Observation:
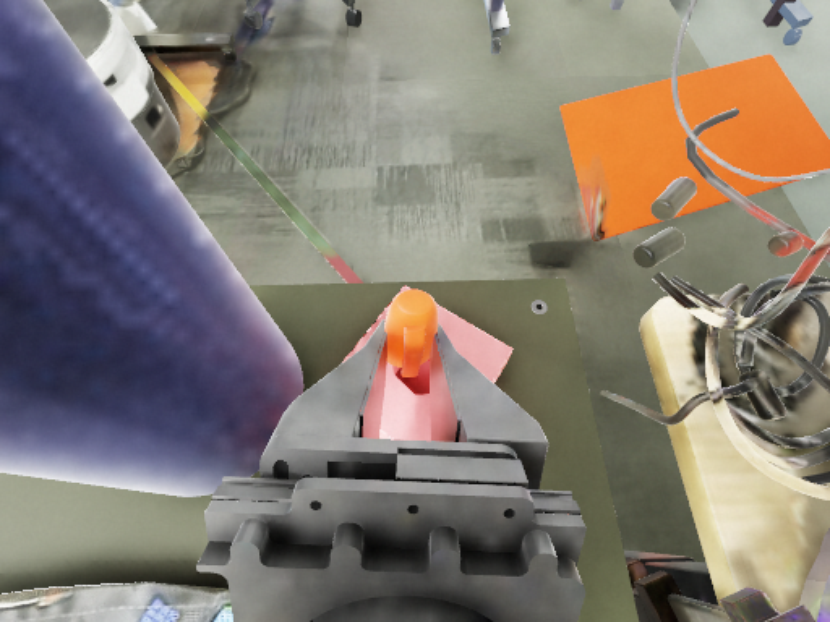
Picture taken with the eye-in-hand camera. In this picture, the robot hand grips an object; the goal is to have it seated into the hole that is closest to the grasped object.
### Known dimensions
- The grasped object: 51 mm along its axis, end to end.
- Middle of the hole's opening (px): [420, 368]
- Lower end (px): [407, 353]
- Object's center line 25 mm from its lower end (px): [410, 331]
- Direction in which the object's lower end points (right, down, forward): [-0.07, 0.43, 0.90]
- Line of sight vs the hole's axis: 19.8 degrees
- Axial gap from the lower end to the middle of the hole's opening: 6.8 mm
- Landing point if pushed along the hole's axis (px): [408, 358]
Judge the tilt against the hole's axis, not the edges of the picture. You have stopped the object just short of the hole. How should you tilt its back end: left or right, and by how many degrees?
Left, 4.7°
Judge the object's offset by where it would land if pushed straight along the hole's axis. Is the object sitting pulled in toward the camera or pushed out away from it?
Pushed out away from the camera, 5.1 mm.
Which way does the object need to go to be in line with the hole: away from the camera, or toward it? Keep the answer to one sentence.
It needs to go toward the camera.
